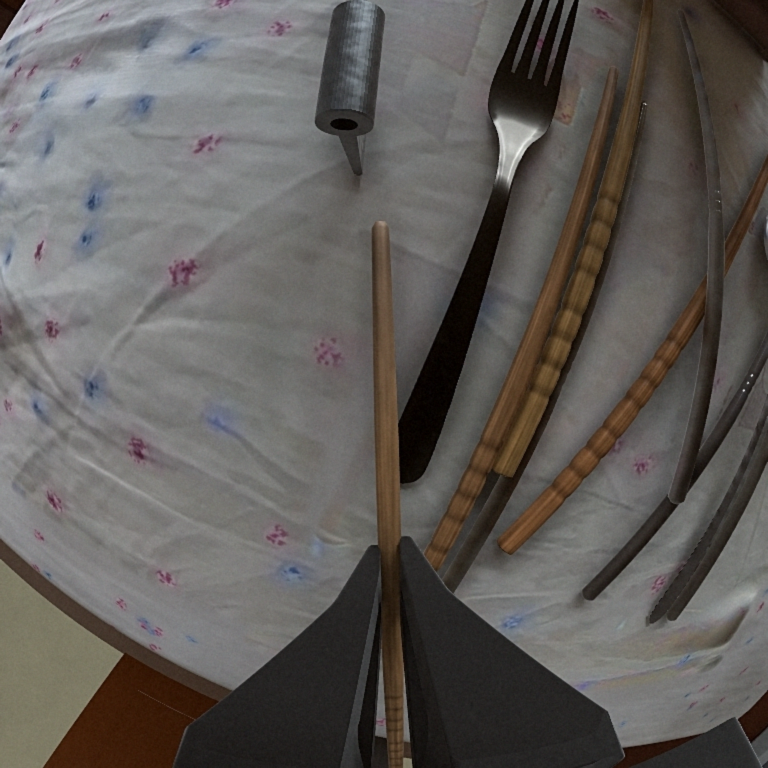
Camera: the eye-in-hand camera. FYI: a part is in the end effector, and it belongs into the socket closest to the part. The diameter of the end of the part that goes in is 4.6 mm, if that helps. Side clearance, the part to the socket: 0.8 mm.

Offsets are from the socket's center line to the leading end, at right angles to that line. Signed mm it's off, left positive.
-10 mm
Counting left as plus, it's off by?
-10 mm
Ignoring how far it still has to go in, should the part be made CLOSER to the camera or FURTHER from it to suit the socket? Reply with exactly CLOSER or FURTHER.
CLOSER
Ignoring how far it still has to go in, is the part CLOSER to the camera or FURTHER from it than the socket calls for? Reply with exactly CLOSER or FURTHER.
FURTHER
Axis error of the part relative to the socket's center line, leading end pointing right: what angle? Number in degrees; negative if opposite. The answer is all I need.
-6
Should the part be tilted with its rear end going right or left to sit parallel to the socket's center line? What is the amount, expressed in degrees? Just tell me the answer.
Left, 6°
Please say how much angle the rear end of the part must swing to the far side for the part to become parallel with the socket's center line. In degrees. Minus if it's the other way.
-1
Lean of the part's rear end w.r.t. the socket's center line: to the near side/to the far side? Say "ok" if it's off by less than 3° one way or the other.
ok
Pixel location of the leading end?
(380, 222)
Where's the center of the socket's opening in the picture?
(344, 124)
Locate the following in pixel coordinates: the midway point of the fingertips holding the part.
(390, 556)
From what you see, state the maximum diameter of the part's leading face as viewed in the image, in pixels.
18 px
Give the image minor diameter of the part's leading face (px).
4 px
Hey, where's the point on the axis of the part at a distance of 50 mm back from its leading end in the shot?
(386, 438)
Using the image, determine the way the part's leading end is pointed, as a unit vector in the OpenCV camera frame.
[-0.03, -0.98, -0.20]
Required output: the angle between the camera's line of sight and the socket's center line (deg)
63°
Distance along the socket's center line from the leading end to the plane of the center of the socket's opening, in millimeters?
23 mm
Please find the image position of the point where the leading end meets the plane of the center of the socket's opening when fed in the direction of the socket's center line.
(387, 131)
